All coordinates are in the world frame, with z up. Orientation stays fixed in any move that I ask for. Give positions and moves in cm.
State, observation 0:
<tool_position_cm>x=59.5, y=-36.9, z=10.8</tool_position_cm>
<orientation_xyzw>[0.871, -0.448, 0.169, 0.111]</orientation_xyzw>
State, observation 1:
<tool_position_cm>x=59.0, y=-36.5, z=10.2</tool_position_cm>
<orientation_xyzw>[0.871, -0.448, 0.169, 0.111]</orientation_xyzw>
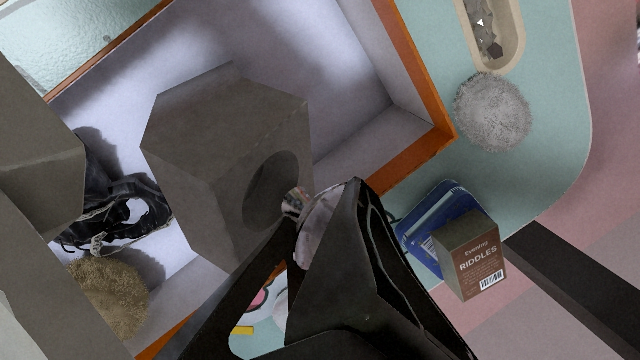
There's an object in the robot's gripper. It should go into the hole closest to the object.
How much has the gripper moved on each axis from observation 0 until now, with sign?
x=-0.5, y=0.4, z=-0.6

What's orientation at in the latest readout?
[0.871, -0.448, 0.169, 0.111]

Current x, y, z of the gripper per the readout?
x=59.0, y=-36.5, z=10.2
